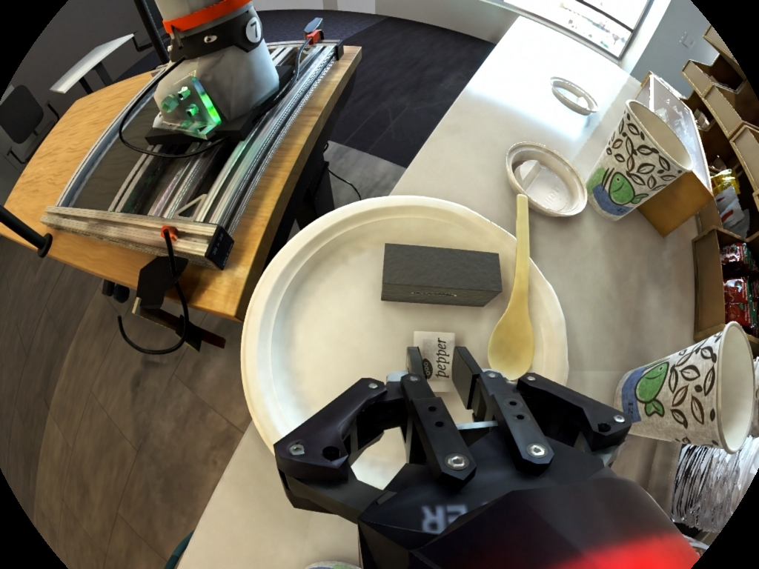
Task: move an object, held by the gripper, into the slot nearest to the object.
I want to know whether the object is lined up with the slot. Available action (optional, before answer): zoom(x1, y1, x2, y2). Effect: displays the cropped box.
zoom(340, 260, 500, 420)
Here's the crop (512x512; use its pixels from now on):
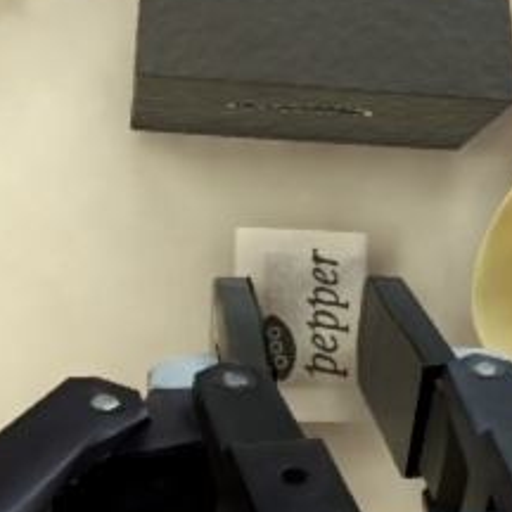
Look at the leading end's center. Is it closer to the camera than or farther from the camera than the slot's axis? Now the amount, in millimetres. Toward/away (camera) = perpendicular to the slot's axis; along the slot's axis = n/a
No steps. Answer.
6.4 mm farther
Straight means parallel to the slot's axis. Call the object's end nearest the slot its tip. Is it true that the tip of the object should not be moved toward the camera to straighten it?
No
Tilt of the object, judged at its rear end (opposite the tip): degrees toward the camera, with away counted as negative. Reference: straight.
4°
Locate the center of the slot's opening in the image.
(301, 107)
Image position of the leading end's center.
(302, 230)
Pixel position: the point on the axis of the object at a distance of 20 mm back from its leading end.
(301, 329)
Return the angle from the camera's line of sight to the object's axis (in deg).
74
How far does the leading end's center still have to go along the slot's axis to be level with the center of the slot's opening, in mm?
23.6 mm
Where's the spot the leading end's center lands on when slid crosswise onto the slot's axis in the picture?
(300, 223)
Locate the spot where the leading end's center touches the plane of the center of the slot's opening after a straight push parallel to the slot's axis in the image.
(303, 118)
